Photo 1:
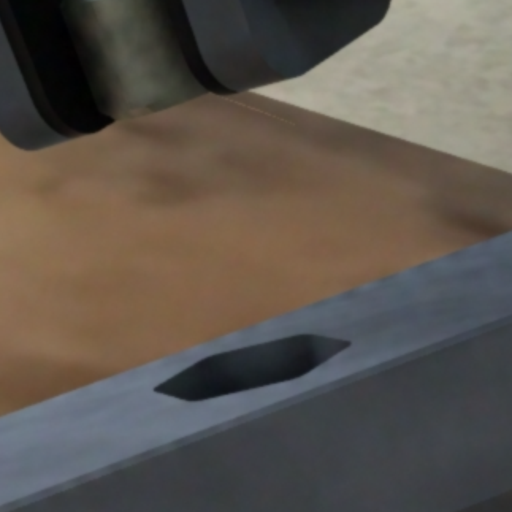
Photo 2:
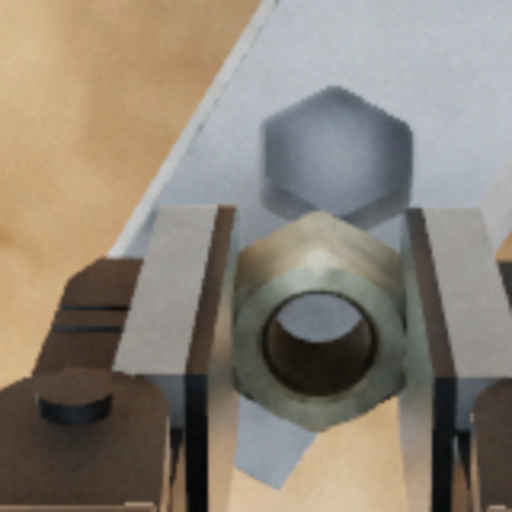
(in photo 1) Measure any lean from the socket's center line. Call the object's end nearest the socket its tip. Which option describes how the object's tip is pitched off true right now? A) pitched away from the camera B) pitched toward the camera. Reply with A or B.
A
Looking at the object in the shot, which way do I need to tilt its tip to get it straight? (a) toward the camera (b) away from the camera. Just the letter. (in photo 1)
a
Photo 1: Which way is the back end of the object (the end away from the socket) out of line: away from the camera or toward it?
Toward it
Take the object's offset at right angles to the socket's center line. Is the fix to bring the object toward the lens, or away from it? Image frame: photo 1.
Toward the lens, 1.3 mm.
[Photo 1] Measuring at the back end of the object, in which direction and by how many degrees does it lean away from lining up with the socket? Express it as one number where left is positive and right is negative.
+6°
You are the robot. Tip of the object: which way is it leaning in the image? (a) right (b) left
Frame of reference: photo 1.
a
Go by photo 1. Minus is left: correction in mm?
-1.0 mm
